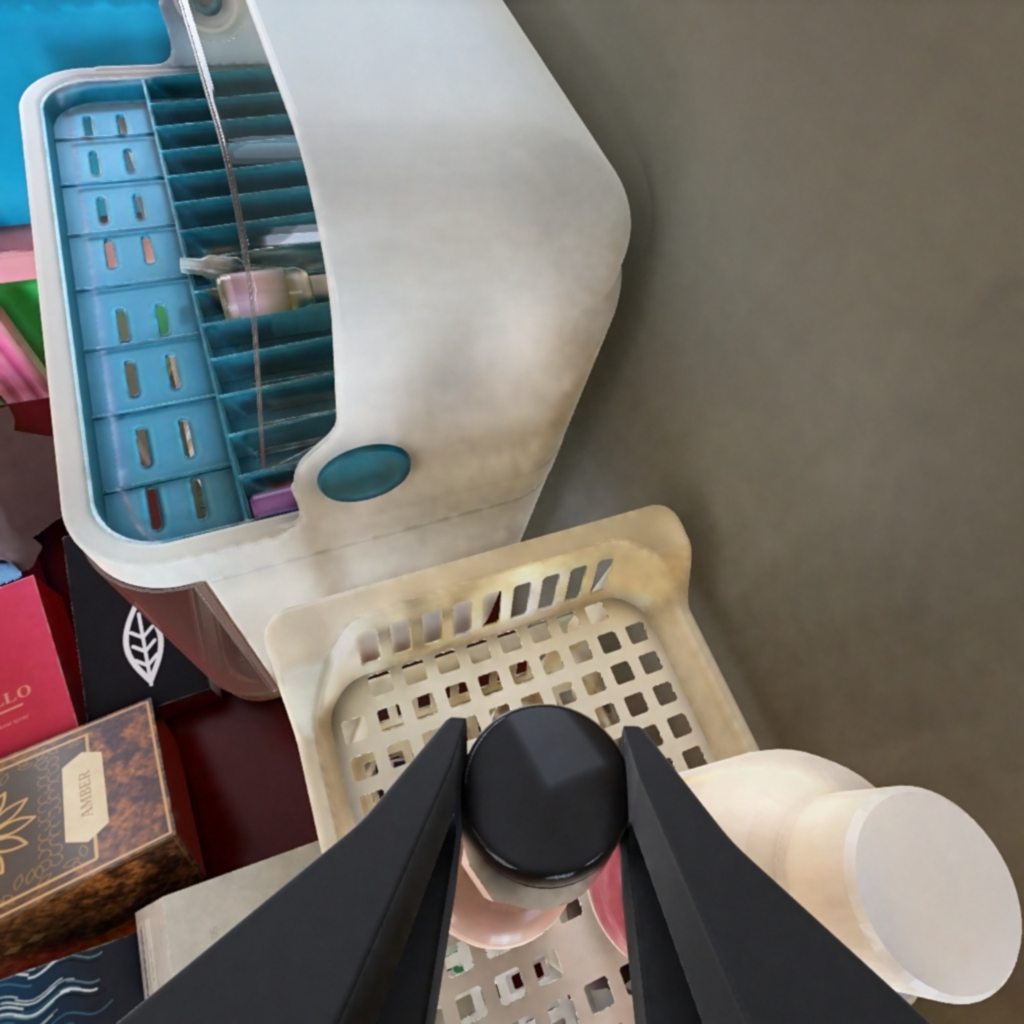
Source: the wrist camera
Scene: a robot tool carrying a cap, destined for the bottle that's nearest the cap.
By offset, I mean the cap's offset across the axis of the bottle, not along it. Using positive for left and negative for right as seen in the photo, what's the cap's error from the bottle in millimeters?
+1.9 mm
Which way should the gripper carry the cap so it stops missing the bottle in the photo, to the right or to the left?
It should carry it to the right.
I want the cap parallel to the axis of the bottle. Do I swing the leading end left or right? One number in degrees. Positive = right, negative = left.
-10
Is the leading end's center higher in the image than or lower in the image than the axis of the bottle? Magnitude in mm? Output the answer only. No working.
Higher, 4.0 mm
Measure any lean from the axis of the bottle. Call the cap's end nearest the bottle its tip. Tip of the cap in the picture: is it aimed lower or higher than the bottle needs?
lower
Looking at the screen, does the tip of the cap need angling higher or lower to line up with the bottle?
Higher
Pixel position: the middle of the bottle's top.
[519, 848]
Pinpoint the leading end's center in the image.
[536, 822]
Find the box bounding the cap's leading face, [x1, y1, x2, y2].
[461, 747, 612, 909]
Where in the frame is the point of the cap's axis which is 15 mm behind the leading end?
[539, 793]
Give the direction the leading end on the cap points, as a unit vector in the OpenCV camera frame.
[0.01, 0.66, 0.75]
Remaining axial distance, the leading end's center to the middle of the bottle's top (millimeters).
Can't tell exactly from nearly end-on: roughly 20 to 36 mm. A look from the side would settle it.
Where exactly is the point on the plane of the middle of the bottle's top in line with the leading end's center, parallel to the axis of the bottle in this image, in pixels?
[510, 827]
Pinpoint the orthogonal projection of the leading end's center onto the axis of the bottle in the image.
[547, 847]
